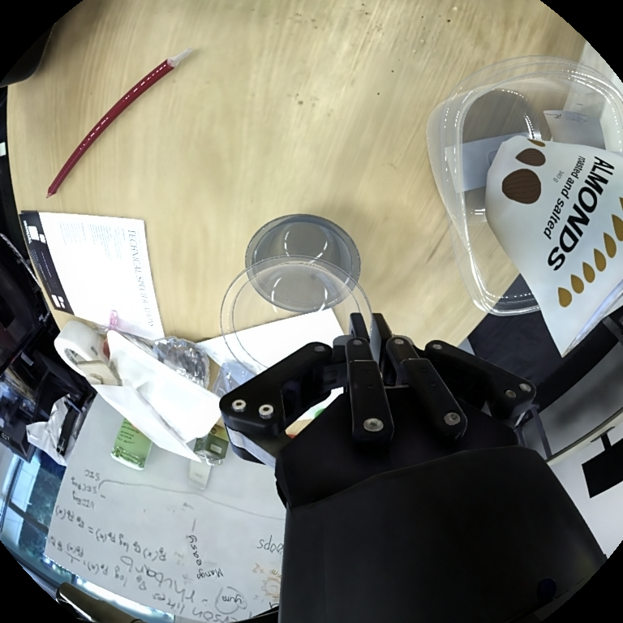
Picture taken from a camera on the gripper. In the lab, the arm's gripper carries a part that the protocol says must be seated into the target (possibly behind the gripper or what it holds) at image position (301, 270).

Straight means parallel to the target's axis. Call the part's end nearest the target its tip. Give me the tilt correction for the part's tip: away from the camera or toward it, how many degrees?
Toward the camera, 15°
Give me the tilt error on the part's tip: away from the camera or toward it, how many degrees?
Away from the camera, 15°
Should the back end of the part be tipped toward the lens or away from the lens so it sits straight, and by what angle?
Away from the lens, 15°
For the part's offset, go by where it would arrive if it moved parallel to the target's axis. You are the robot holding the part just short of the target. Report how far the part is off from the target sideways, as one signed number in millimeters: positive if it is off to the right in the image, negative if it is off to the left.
+1.7 mm
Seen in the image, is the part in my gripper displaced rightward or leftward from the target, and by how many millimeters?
Rightward, 1.7 mm
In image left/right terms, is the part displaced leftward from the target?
No
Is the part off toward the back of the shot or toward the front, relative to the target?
Toward the back
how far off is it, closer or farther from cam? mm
farther, 11.7 mm
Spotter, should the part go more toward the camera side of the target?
Yes
